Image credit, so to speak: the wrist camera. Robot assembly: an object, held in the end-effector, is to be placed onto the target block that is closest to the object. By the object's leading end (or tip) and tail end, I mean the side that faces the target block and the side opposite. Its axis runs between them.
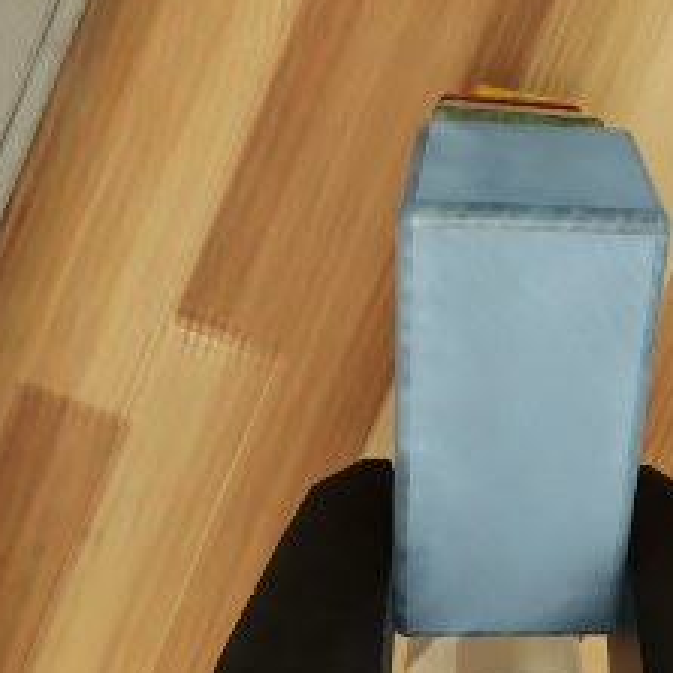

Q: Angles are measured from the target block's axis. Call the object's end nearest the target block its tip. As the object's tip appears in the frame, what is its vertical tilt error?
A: Tip tilted up
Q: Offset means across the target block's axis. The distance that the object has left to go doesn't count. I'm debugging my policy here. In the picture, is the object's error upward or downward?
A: Upward
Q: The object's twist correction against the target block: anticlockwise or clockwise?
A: The twist correction is clockwise.
